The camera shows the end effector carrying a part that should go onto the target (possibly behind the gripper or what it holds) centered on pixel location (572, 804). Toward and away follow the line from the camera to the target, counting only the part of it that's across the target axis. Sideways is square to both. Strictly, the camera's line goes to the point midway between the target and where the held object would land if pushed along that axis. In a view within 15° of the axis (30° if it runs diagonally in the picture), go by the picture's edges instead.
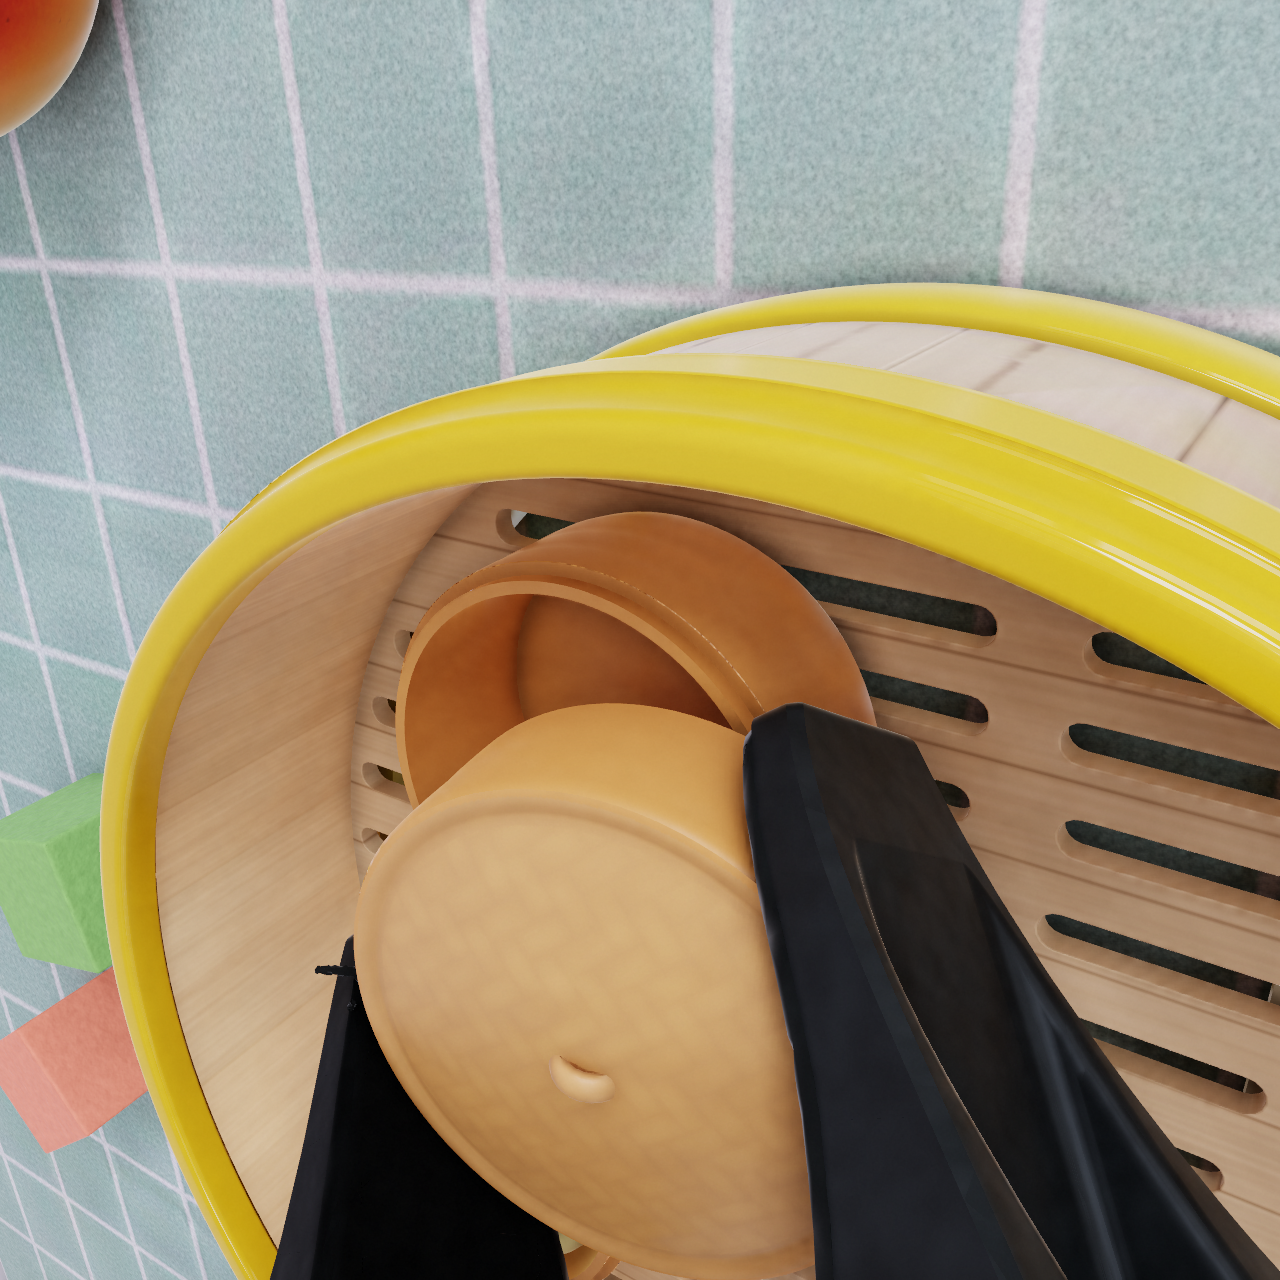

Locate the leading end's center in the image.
[668, 946]

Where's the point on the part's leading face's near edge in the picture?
[841, 799]

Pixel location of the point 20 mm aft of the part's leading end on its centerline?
[589, 1066]

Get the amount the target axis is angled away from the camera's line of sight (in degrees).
47 degrees

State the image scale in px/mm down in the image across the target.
8.1

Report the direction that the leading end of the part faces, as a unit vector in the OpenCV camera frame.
[0.42, -0.39, 0.82]

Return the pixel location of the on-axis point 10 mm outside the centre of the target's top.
[523, 844]

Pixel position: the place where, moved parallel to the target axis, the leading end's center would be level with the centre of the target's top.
[703, 909]

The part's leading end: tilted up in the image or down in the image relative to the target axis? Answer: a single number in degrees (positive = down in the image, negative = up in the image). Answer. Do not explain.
-6

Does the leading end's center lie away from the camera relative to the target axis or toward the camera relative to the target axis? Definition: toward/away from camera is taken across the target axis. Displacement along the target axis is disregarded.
toward

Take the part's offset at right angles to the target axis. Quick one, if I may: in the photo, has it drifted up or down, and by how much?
Down, 20 mm

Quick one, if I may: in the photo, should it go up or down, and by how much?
Up, 20 mm

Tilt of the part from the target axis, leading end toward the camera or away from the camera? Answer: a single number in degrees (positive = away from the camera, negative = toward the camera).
4

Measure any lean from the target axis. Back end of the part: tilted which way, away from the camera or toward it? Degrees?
Toward the camera, 4°

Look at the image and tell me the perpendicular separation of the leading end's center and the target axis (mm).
20 mm
